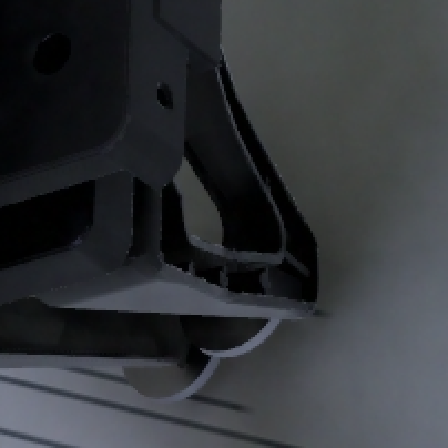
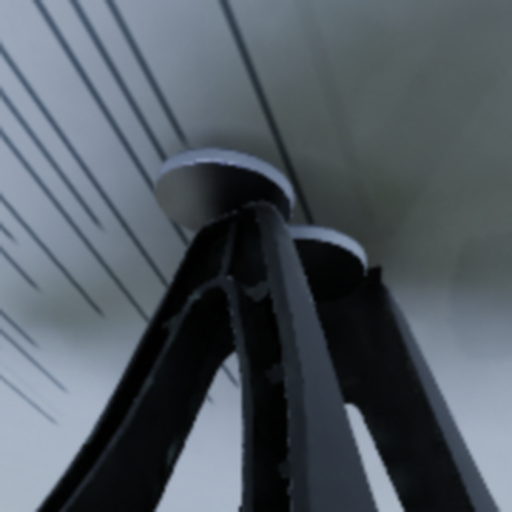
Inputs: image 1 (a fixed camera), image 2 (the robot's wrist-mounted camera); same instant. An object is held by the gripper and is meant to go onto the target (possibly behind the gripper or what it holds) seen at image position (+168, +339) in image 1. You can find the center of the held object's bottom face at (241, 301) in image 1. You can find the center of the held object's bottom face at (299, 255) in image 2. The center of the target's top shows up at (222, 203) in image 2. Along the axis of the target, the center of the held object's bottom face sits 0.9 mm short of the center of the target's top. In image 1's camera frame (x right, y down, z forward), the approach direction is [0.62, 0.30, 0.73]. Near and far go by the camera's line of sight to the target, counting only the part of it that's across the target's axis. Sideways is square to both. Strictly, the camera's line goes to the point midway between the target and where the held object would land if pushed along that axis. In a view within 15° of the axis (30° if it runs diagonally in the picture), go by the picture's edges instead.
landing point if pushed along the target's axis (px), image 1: (245, 303)
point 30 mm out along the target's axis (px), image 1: (49, 281)
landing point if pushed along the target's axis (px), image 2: (299, 250)
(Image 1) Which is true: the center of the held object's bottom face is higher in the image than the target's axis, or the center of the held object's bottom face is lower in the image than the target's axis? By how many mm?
higher, 10.5 mm
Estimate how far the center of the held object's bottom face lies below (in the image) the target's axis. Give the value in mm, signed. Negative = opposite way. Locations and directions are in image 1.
-10.5
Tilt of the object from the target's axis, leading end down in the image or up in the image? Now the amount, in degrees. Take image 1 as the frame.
down, 6°
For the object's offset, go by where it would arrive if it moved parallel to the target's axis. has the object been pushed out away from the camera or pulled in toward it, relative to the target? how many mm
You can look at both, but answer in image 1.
pulled in toward the camera, 11.2 mm
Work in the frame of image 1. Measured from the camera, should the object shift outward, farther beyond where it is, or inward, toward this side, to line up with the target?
Outward
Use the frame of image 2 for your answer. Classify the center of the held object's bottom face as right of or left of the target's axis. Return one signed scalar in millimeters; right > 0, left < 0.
12.2
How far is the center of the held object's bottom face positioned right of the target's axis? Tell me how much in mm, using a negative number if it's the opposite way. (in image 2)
12.2
